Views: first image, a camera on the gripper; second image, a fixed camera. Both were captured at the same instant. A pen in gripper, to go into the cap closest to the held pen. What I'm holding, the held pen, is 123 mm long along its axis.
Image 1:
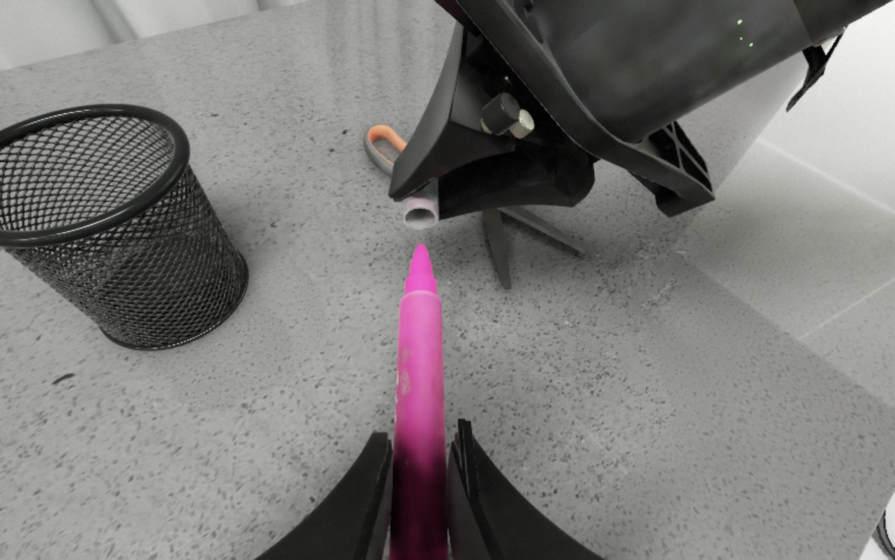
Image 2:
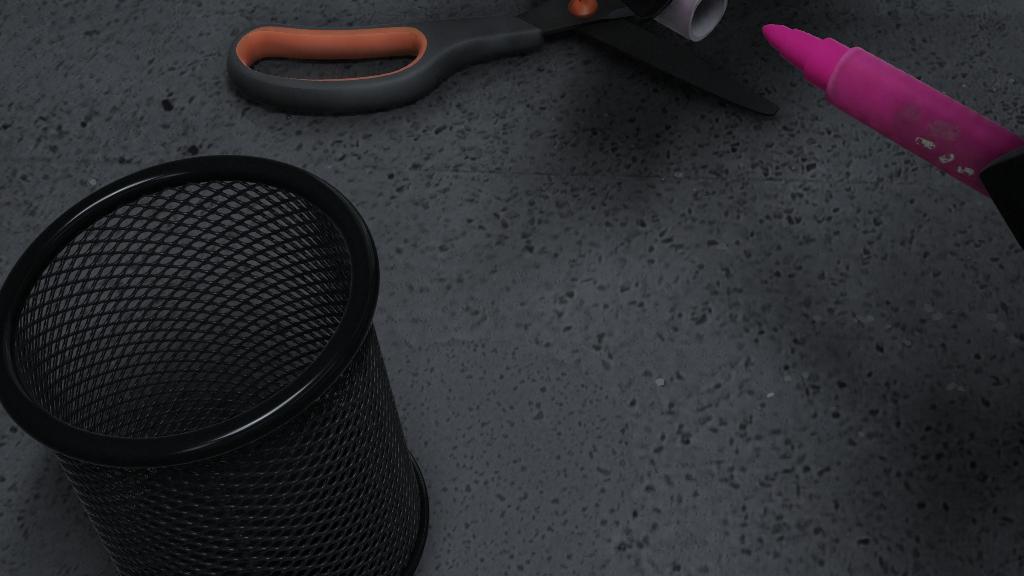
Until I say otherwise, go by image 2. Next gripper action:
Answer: Shift the pen 0.37 cm down in the image and 0.37 cm farther from the camera. Then guide it straight in.
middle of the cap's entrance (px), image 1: (420, 218)
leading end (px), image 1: (421, 244)
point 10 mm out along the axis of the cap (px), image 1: (420, 237)
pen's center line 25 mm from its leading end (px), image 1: (420, 301)
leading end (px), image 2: (763, 27)
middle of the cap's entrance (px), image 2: (707, 13)
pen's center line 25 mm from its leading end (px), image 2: (844, 74)
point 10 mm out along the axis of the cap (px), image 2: (737, 30)
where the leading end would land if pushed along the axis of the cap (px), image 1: (421, 209)
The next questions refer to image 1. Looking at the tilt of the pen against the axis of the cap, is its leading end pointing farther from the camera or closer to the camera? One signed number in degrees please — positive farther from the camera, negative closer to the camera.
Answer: -1
